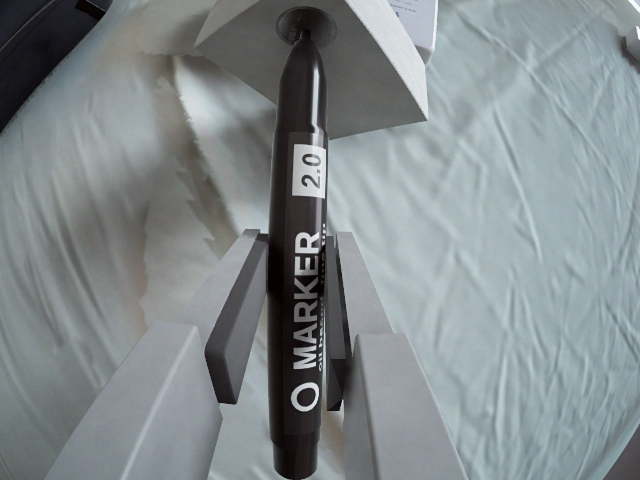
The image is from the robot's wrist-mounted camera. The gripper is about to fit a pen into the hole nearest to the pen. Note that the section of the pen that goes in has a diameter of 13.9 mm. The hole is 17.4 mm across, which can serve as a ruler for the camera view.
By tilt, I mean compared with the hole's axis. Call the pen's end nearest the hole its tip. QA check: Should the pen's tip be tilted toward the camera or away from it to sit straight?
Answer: The tip should be tilted 8° away from the camera.
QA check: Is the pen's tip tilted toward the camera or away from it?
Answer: The tip is tilted 8° toward the camera.
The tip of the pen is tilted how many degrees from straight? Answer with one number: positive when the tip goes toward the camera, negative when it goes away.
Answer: +8°
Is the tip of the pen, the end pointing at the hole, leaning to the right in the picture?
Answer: No
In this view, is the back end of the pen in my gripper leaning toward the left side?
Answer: No
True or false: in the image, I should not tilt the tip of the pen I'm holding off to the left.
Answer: True
